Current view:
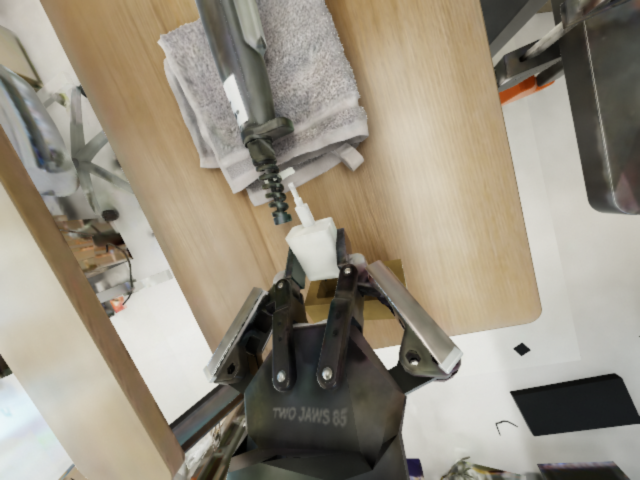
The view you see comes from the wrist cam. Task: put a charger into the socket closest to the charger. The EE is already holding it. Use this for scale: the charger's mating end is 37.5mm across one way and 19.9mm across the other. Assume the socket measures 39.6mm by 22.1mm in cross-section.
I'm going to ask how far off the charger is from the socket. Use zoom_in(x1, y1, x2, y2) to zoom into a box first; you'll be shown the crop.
zoom_in(220, 130, 410, 320)
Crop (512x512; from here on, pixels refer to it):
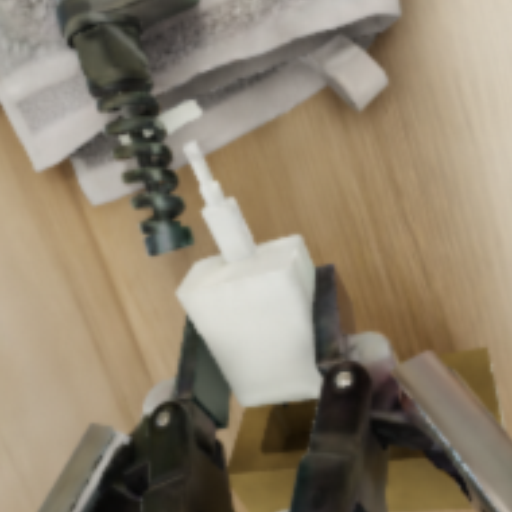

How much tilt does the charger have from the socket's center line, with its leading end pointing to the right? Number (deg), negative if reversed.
-1

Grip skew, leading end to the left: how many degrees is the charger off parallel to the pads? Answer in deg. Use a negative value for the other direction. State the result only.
-1

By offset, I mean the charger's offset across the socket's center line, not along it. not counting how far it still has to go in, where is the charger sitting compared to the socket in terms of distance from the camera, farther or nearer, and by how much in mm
farther, 2.4 mm

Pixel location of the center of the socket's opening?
(316, 423)

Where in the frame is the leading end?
(304, 399)

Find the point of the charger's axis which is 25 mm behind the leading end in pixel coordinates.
(277, 344)

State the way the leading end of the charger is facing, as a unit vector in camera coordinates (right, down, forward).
[0.38, 0.80, 0.47]

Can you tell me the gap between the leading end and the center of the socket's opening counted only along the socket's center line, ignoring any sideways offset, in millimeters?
9.8

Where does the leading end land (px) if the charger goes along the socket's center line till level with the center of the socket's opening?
(314, 418)

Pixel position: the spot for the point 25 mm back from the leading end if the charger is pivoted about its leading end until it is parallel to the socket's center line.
(277, 346)
